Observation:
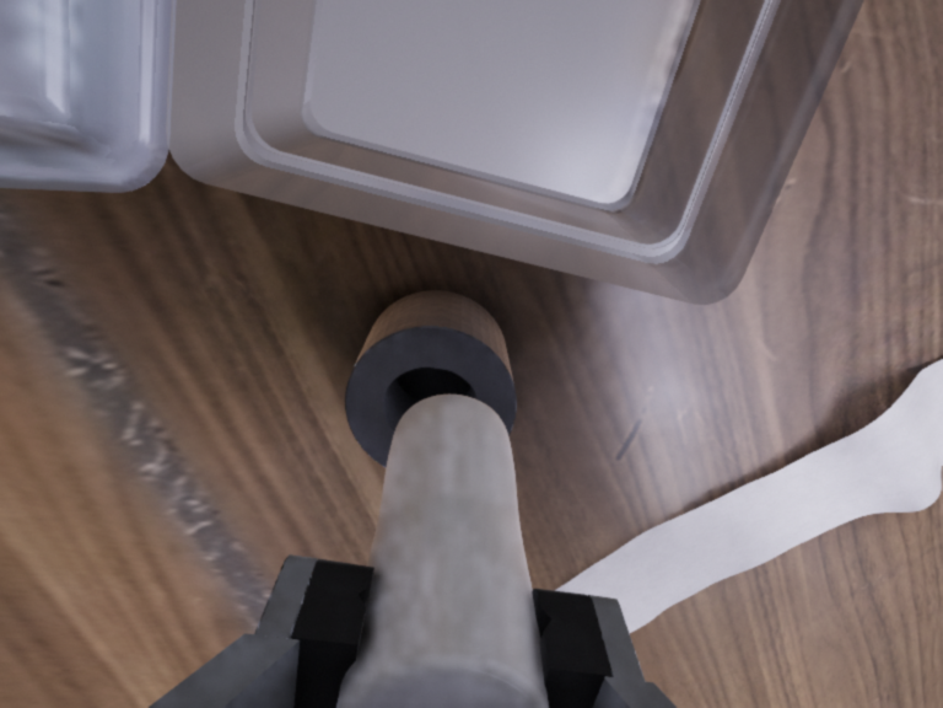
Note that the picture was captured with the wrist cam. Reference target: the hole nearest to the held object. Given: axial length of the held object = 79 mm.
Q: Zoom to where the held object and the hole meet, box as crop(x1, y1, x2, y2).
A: crop(210, 198, 720, 708)
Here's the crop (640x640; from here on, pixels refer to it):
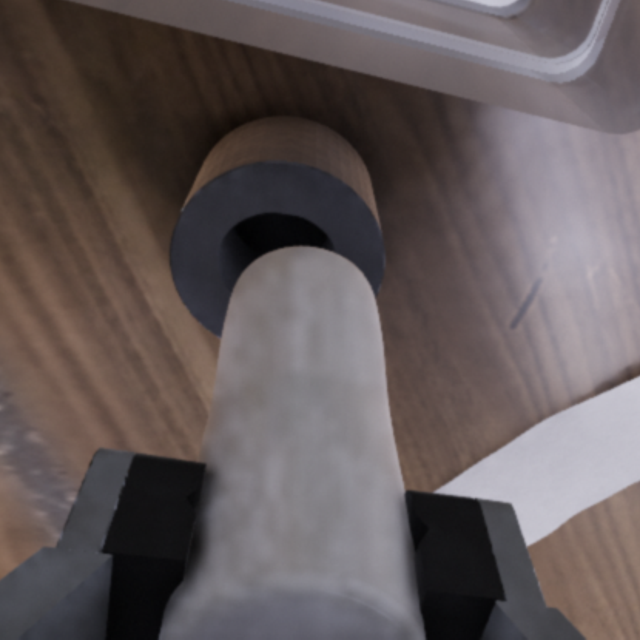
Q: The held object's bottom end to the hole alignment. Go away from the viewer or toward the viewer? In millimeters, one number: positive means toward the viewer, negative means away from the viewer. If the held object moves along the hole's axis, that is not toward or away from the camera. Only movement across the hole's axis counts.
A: -8.8
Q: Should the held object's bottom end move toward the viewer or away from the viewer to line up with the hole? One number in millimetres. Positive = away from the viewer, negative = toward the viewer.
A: +8.8
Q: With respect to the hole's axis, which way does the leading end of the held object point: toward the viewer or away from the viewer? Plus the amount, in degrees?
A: 1° toward
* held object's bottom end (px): (303, 302)
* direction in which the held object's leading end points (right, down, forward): [-0.02, -0.39, 0.92]
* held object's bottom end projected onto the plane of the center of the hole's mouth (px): (305, 236)
